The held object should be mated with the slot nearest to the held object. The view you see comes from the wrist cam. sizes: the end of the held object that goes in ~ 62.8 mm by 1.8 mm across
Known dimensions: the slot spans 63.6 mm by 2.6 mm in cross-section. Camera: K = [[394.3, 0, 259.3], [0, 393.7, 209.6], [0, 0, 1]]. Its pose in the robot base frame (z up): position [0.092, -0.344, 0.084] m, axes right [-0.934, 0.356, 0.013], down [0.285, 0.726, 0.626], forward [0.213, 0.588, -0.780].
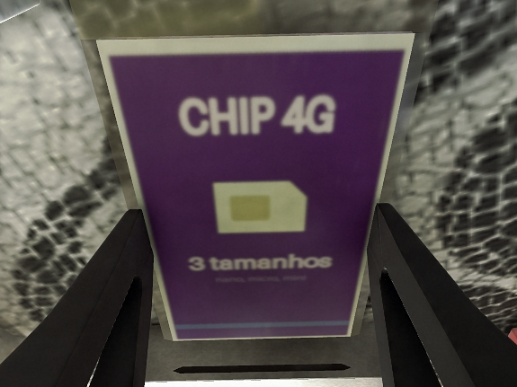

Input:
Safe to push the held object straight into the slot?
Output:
Yes. It's lined up and straight, so push it straight in.
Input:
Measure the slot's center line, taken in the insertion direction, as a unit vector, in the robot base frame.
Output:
[0.34, 0.94, 0.00]
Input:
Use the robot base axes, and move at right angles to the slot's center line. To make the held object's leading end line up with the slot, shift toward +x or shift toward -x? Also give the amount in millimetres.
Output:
+x, 0.3 mm
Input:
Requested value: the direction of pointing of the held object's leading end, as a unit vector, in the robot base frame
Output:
[0.34, 0.94, 0.01]
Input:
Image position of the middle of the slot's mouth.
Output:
(261, 368)
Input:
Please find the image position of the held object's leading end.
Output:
(261, 336)
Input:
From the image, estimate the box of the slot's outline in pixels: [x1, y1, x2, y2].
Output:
[172, 363, 350, 373]
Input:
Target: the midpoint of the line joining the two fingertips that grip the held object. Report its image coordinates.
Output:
(259, 219)
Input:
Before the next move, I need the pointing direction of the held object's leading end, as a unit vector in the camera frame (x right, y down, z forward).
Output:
[0.01, 0.79, 0.61]
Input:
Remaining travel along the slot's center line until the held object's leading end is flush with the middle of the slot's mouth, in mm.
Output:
20.3 mm
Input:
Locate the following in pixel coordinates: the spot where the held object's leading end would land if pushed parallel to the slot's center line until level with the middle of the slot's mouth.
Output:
(262, 369)
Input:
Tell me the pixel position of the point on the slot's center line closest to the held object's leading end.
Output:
(260, 335)
